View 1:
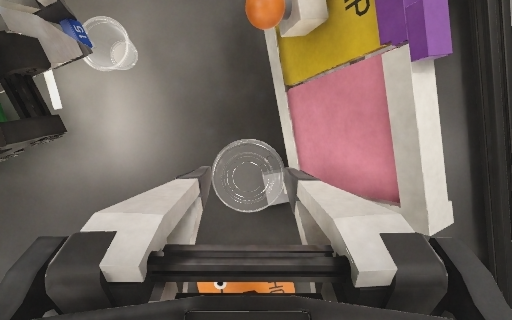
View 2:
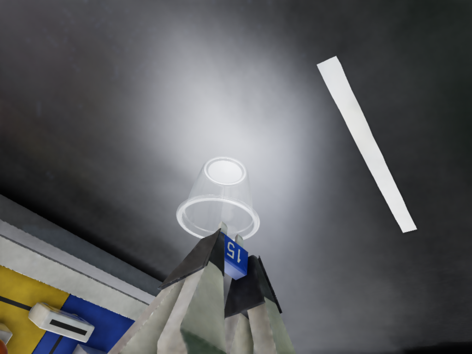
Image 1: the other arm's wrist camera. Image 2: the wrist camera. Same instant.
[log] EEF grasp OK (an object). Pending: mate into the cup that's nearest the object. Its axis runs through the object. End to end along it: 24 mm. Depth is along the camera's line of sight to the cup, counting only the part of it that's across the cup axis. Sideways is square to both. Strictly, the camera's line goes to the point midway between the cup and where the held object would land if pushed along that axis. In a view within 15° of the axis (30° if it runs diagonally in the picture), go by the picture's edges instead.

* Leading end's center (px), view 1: (91, 38)
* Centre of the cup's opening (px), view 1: (102, 43)
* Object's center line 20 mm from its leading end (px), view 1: (73, 34)
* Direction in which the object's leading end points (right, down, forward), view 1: [0.08, -0.31, 0.95]
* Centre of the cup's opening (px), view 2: (217, 222)
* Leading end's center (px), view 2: (231, 229)
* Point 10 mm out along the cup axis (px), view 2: (215, 239)
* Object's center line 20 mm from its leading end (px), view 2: (228, 261)
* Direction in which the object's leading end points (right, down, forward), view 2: [0.08, -0.62, 0.78]
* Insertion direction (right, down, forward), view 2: [0.09, -0.76, 0.64]
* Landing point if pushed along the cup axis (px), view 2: (232, 223)
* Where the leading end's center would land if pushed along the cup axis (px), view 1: (94, 39)
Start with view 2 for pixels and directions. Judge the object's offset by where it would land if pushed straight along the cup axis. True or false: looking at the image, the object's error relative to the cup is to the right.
True
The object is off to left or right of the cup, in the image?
Right
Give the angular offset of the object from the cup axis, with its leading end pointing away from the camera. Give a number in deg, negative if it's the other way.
12
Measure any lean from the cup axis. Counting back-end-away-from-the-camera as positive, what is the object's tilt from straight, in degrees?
-12 degrees
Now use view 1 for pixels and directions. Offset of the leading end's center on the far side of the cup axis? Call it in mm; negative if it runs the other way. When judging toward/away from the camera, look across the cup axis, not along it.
7.7
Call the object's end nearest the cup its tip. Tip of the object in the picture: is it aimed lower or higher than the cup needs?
higher
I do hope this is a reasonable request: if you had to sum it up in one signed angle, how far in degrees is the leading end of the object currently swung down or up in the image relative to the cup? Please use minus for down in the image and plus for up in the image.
+12°
